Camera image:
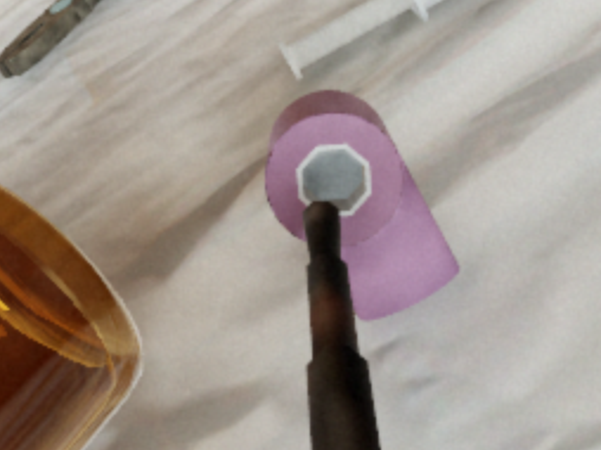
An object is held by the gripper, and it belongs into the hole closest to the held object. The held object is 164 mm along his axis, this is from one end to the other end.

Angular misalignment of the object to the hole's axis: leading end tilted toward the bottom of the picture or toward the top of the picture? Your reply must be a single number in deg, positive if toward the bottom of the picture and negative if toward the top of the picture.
-13
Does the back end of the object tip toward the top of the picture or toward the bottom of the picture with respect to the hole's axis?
down
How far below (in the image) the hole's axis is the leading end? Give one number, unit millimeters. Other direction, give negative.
0
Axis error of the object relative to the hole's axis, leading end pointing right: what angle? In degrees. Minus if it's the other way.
-1
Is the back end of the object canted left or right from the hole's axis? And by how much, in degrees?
right, 1°
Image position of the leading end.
x=321, y=215
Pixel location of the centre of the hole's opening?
x=334, y=181
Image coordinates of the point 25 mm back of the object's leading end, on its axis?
x=328, y=289
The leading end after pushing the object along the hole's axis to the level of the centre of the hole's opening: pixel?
x=317, y=183
